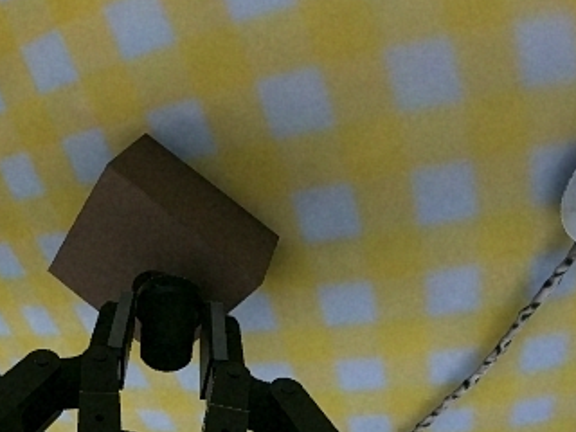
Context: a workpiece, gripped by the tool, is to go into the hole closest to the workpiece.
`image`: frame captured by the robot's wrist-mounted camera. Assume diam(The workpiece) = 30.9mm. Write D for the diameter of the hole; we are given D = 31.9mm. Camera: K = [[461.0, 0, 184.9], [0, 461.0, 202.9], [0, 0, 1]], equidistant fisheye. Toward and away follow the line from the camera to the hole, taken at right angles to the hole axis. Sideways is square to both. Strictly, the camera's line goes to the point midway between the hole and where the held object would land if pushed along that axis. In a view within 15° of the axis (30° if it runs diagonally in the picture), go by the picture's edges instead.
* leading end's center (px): [170, 301]
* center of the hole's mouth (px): [162, 297]
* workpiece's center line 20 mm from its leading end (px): [167, 333]
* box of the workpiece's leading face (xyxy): [135, 274, 206, 325]
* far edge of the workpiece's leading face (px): [157, 323]
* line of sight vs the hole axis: 47.0°
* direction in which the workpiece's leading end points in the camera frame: [0.04, -0.51, 0.86]
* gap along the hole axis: 9.5 mm
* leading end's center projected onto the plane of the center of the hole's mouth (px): [178, 288]
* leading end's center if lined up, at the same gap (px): [154, 310]

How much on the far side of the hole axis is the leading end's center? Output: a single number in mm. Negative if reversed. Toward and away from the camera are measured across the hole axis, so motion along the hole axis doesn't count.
-11.3

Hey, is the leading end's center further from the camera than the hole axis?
no

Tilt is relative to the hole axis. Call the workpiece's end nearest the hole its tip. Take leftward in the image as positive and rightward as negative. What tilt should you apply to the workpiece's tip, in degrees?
-17.2°

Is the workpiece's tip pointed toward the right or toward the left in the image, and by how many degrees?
Toward the left, 17.2°
